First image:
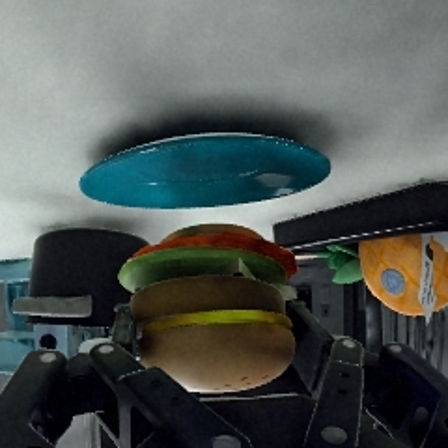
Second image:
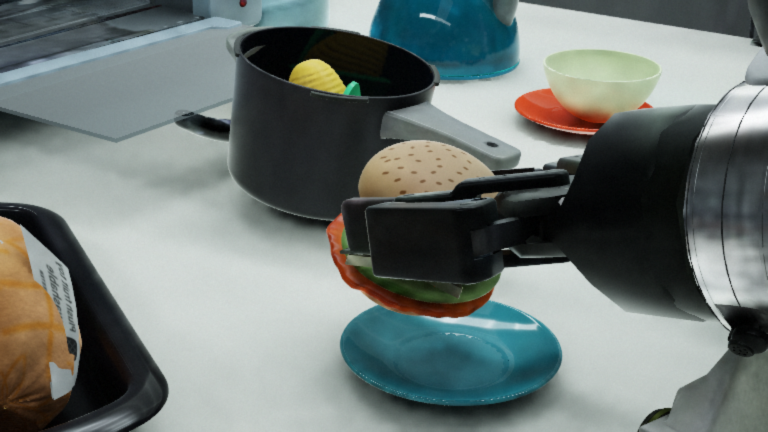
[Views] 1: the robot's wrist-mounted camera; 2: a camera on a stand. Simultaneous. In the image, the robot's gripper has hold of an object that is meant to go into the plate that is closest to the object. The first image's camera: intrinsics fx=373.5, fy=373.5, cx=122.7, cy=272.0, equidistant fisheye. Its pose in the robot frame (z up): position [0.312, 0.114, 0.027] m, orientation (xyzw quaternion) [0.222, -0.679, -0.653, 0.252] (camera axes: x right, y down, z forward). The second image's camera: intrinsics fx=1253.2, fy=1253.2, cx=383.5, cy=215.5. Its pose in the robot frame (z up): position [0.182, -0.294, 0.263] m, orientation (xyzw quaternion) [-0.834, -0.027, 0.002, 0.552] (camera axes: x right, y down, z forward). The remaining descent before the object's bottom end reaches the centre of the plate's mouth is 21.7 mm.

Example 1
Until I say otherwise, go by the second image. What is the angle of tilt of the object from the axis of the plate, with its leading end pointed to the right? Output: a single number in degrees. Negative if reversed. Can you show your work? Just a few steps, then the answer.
Leading end at (400, 280)
50 mm back along its center line: (434, 194)
If it were straight, that would be at (404, 178)
The difference has a component of 30.6 px to the right
At about 2.29 px/mm, that's 30.6 / 2.29 = 13.4 mm
Its back end leans asin(13.4 / 50) = 16° that way, so its leading end points to the left
Answer: -16

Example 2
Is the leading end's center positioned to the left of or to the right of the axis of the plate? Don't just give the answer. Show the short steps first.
Leading end at (400, 280), plate at (451, 343)
Gap along the axis ≈ 21.7 mm
Pushed straight in, it lands at (399, 323)
Its miss has a component of 52.7 px to the left
Scale that way ≈ 2.2 px/mm
Offset = 52.7 / 2.2 = 24.0 mm
Answer: Left

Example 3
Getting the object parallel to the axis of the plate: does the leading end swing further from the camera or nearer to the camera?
Nearer

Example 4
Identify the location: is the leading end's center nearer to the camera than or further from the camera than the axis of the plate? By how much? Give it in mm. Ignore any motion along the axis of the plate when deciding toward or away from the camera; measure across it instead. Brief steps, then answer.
The second image: leading end at (400, 280), plate at (451, 343)
The first image: leading end at (211, 245), plate at (205, 185)
Let g be the gap along the axis, d the offset away from the second image's camera, and s the offset to the right in the second image
s ≈ -24.0 mm
In the second image it looks 27.0 mm out along the axis: 0.88 g + 0.48 d + 0.01 s = 27.0
In the first image it looks 0.7 mm across the axis (right is positive): -0.8 d - 0.6 s = 0.7
Solving: g = 21.6 mm, d = 17.1 mm
Answer: Further, 17.1 mm

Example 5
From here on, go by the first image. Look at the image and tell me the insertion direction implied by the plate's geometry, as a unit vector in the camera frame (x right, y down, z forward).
[-0.05, -1.00, 0.02]

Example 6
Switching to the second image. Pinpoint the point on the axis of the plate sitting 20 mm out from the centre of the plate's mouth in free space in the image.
(453, 303)

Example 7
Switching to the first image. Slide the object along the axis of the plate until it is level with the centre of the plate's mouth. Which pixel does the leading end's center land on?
(208, 199)
